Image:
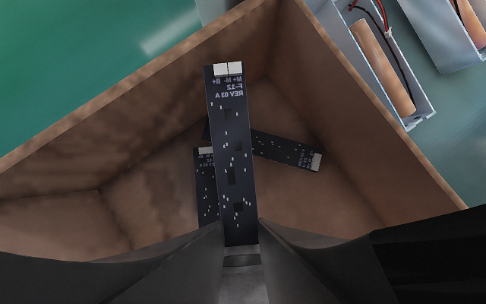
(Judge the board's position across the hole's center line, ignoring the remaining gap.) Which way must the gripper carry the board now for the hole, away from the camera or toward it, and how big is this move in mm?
Toward the camera, 9 mm.
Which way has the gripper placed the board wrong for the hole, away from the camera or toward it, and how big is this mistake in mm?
Away from the camera, 9 mm.
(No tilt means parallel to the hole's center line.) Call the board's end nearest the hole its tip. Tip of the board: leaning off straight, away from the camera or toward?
Toward
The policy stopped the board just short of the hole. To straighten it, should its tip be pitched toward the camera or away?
Its tip should be pitched away from the camera.
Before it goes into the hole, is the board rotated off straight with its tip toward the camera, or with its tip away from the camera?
It's rotated with its tip toward the camera.
